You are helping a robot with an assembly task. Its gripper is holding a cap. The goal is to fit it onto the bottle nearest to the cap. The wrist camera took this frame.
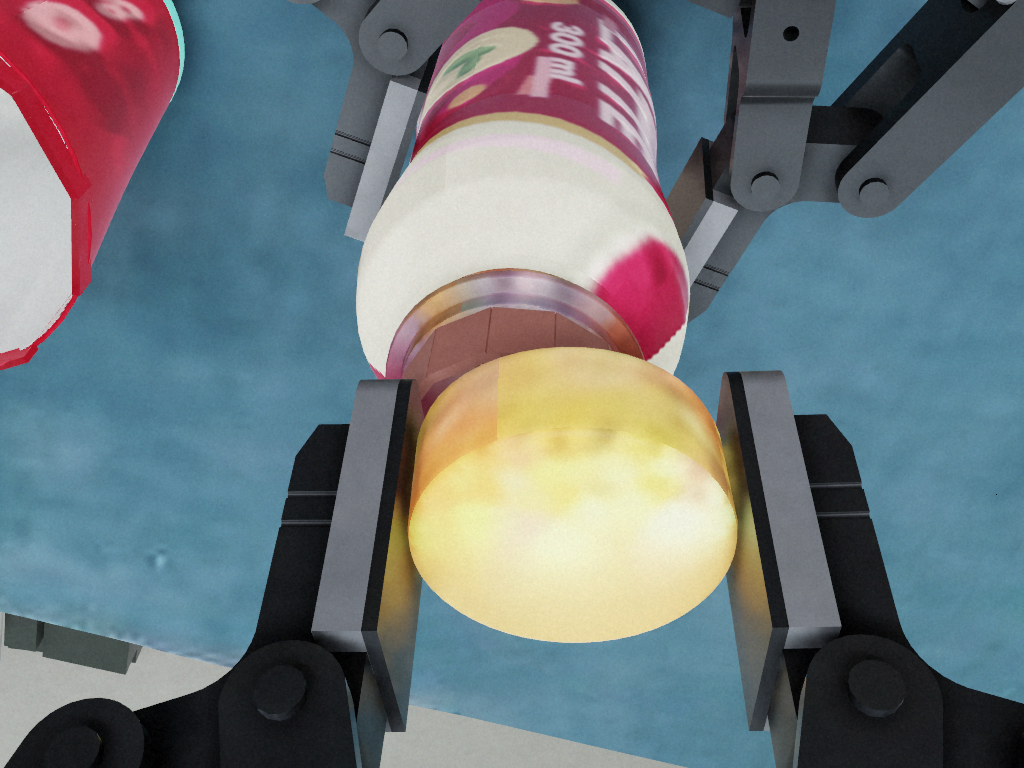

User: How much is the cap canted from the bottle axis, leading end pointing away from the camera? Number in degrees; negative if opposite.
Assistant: -7

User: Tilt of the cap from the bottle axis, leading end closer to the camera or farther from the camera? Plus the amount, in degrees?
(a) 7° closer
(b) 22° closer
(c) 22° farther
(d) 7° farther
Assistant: a

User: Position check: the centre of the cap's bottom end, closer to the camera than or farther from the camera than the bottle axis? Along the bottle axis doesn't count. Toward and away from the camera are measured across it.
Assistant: Closer

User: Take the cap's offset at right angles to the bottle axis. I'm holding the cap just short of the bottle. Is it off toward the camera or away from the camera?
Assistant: It's off toward the camera.

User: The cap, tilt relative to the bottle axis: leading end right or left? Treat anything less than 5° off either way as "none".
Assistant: none

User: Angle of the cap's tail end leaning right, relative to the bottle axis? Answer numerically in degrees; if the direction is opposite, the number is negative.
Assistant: 0
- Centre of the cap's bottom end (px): x=566, y=455
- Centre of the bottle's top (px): x=512, y=456
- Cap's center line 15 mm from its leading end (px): x=568, y=544
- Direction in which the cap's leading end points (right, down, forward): [0.03, -0.64, 0.77]
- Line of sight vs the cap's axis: 44°
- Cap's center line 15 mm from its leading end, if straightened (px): x=568, y=532
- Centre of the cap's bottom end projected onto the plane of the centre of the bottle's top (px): x=566, y=435
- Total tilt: 7°
